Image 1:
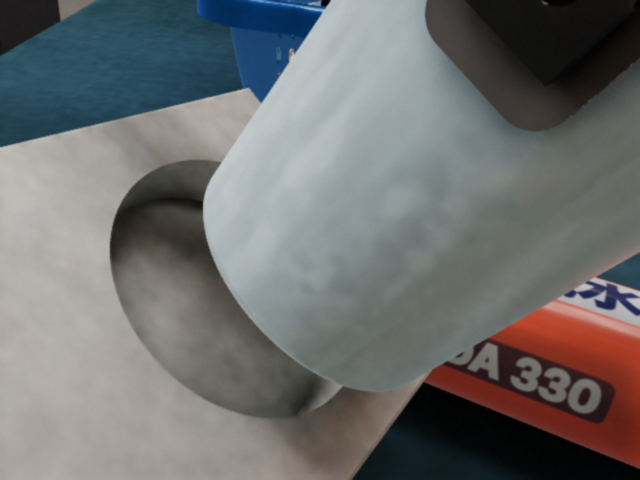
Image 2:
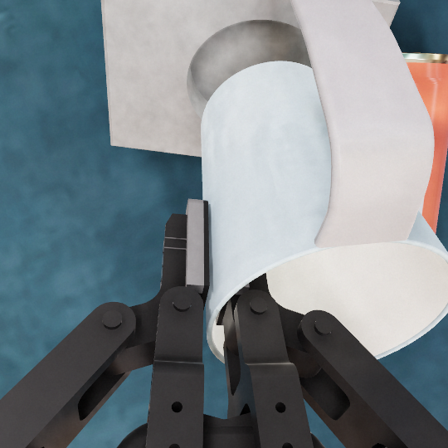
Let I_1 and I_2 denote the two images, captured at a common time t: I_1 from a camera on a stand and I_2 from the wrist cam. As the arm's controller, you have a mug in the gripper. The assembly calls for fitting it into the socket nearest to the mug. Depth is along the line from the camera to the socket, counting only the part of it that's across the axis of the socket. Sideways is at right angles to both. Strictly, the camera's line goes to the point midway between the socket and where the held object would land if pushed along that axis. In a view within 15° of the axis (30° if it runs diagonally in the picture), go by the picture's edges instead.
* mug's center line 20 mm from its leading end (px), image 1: (377, 215)
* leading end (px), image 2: (269, 121)
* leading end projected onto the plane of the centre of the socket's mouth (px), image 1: (287, 294)

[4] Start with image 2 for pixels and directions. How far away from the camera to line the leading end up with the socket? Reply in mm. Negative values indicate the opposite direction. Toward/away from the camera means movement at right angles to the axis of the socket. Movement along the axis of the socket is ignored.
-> -9.5
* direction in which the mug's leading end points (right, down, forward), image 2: [-0.15, -0.73, 0.67]

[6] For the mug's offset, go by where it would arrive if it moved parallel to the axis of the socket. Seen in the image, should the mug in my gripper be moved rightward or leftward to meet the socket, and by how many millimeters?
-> Leftward, 4.4 mm

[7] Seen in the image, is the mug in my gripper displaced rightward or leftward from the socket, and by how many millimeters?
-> Rightward, 4.4 mm
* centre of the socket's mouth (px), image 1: (250, 276)
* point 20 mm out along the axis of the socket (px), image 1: (300, 232)
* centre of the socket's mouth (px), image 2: (259, 88)
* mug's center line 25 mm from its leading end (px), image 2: (280, 157)

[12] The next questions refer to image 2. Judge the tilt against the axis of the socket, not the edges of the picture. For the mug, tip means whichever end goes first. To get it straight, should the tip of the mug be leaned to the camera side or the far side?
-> Lean it 2° to the camera side.

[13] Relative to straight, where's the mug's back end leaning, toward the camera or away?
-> It's leaning toward the camera.
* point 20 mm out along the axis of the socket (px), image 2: (259, 116)

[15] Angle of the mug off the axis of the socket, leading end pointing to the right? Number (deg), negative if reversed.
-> -10

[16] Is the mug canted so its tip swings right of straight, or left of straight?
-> Left
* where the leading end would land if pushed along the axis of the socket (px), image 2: (268, 105)
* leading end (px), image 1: (317, 271)
